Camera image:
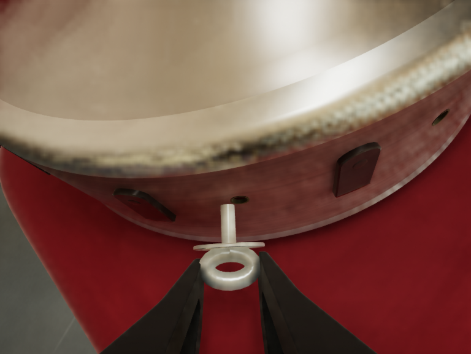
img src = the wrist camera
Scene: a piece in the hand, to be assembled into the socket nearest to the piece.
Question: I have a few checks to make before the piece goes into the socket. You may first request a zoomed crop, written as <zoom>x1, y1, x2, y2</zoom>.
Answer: <zoom>170, 170, 300, 300</zoom>
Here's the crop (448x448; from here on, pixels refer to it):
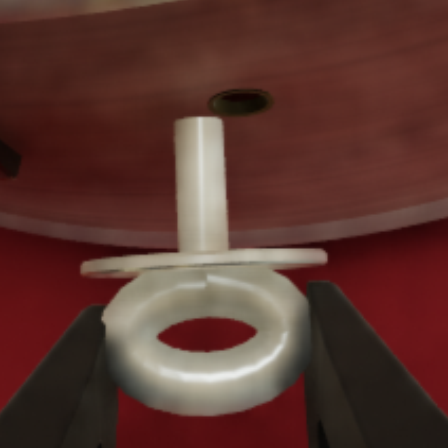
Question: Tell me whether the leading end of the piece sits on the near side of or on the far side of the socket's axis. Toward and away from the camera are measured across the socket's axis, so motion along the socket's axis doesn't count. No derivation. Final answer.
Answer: Near side
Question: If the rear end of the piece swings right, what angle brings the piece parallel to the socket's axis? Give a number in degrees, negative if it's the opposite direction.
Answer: +1
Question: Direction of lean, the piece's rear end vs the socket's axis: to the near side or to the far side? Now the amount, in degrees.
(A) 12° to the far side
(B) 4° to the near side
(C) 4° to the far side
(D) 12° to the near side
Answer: A
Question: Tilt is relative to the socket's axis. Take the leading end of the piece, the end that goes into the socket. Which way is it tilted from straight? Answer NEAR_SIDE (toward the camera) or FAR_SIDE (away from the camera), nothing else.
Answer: NEAR_SIDE
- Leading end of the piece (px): (198, 121)
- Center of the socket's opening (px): (241, 104)
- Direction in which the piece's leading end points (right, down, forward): [-0.05, -0.96, 0.27]
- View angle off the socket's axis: 67°
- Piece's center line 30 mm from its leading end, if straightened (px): (211, 398)
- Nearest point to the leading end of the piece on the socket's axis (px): (242, 126)
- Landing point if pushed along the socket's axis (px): (197, 99)
